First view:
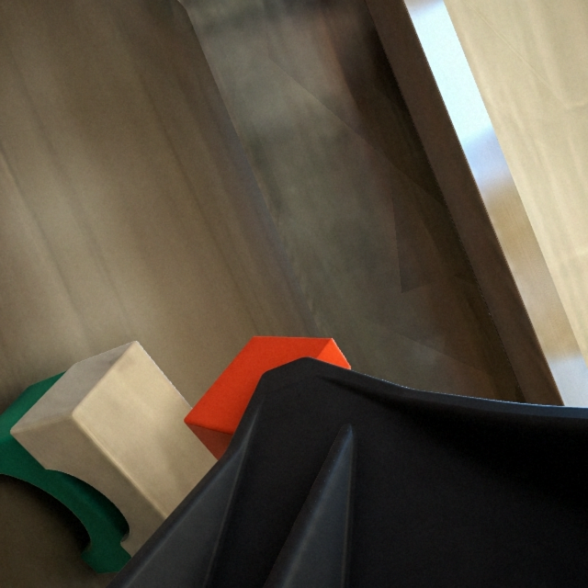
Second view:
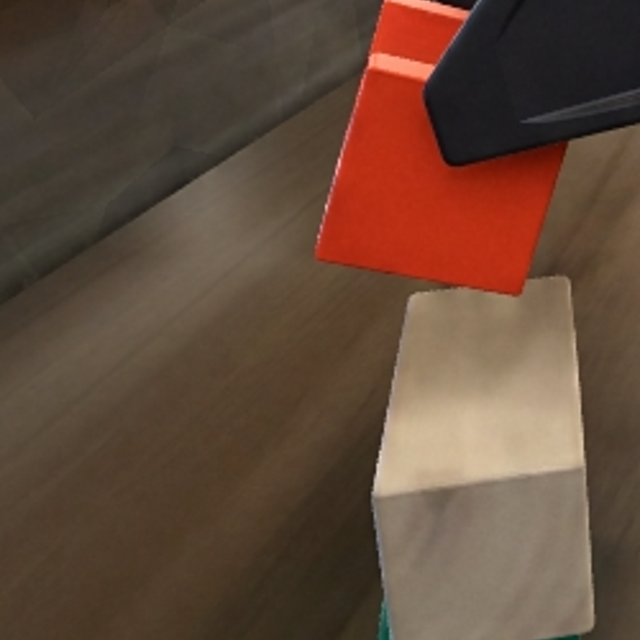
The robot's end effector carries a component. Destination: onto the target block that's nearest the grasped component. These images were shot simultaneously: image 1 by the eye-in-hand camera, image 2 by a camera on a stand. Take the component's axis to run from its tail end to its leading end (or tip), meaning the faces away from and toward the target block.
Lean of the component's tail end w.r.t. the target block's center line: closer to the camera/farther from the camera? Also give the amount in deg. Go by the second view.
Farther, 1°

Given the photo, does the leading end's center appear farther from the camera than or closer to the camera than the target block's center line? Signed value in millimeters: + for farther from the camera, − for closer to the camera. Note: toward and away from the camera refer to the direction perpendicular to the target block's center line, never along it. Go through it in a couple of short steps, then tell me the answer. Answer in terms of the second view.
The second view: leading end at x=422, y=209, target block at x=484, y=366
The first view: leading end at x=281, y=452, target block at x=179, y=455
Let g be the gap along the axis, d the offset away from the second view's camera, and s the offset to the right in the second view
s ≈ -6.3 mm
In the second view it looks 26.8 mm out along the axis: 0.87 g + 0.49 d + 0.01 s = 26.8
In the first view it looks 5.5 mm across the axis (down is positive): 0.71 d + 0.71 s = 5.5
Solving: g = 23.0 mm, d = 14.0 mm
Final answer: 14.0

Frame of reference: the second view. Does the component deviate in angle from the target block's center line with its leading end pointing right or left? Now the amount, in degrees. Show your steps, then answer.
Leading end at x=422, y=209
10 mm back along its center line: x=437, y=152
If it were straight, that would be at x=414, y=152
The difference has a component of 22.7 px right
At about 6.39 px/mm, that's 22.7 / 6.39 = 3.6 mm
Its tail end leans asin(3.6 / 10) = 21° that way, so its leading end points left
Final answer: Left, 21°

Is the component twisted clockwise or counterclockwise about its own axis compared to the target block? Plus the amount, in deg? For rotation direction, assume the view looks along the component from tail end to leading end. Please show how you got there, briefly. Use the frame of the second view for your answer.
Across its leading end, its midline runs from x=330, y=190 to x=511, y=226
Matched to the target block, that would run from x=330, y=189 to x=511, y=228
So it's rolled about 3° counterclockwise
Final answer: Counterclockwise, 3°

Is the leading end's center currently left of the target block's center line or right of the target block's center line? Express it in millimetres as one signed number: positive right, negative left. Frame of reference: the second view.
-6.3

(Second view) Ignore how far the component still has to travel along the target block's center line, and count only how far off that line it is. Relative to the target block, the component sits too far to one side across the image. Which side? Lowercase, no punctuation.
left
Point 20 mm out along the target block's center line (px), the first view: x=234, y=442
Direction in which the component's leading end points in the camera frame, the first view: [-0.68, 0.06, 0.73]
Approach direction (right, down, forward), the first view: [-0.81, 0.31, 0.50]
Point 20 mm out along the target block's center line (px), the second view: x=470, y=253
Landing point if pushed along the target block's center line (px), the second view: x=440, y=333
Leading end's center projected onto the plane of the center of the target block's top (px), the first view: x=218, y=466
